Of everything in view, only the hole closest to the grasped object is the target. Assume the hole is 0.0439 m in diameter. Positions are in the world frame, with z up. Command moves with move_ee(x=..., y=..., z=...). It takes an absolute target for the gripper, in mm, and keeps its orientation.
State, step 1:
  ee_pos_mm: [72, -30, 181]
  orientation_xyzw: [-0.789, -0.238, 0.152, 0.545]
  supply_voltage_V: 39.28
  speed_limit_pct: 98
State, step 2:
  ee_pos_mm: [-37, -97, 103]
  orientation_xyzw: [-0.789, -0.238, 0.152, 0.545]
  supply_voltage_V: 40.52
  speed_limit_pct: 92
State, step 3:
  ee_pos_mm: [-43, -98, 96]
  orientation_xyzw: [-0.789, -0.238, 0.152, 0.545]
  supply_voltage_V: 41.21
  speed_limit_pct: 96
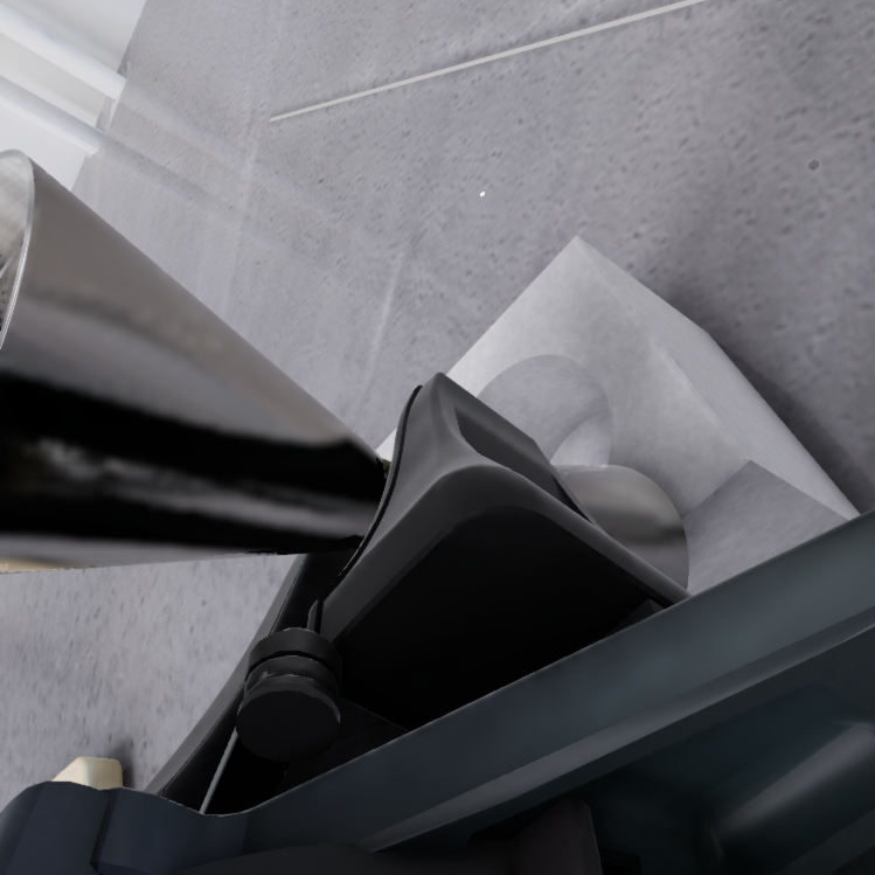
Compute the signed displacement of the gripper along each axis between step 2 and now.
[-6, -1, -7]

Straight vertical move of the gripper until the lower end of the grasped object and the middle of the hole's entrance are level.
move_ee(x=-43, y=-98, z=93)
